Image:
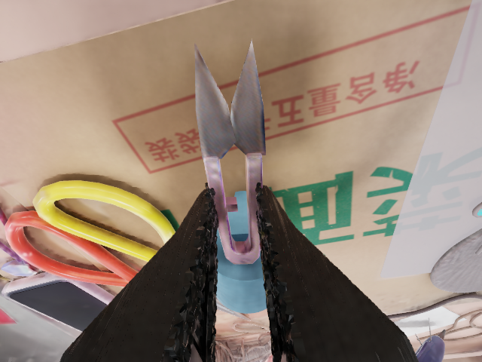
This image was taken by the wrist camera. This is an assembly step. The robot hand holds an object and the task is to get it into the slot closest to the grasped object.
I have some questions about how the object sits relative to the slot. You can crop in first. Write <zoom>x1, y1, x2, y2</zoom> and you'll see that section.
<zoom>210, 160, 380, 330</zoom>
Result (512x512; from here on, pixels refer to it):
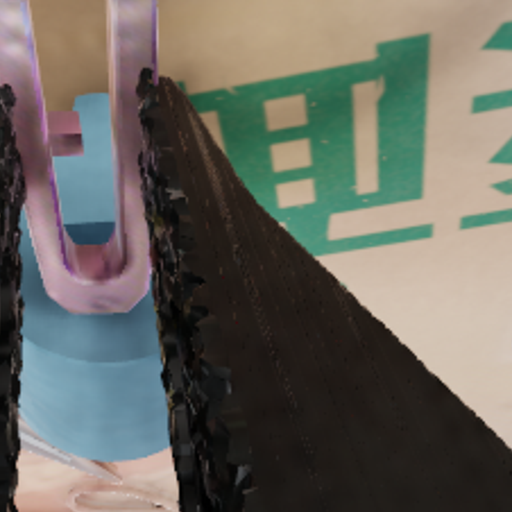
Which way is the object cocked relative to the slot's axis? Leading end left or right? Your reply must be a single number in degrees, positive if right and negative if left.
+1
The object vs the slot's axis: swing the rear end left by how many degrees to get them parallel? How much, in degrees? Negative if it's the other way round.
-1
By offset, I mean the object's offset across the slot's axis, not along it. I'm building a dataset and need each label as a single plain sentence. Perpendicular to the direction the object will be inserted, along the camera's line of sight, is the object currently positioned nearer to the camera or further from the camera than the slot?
It is positioned nearer to the camera.
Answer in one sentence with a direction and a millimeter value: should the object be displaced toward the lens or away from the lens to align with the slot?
It should be displaced 11.4 mm away from the lens.
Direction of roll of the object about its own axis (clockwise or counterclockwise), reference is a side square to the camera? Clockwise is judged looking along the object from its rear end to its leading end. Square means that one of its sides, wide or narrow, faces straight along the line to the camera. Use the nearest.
Clockwise
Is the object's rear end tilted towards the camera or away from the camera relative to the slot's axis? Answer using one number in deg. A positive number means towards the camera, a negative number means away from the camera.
-1
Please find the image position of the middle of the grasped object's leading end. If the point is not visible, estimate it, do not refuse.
x=97, y=295
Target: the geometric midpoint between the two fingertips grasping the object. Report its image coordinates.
x=78, y=103
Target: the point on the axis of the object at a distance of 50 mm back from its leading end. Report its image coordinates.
x=77, y=93
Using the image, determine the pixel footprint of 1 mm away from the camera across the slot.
4.6
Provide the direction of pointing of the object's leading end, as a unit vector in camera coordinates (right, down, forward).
[0.06, 0.73, 0.68]
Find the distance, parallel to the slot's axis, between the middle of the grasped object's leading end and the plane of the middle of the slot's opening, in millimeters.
0.4 mm
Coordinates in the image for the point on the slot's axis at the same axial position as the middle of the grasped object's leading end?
x=107, y=239
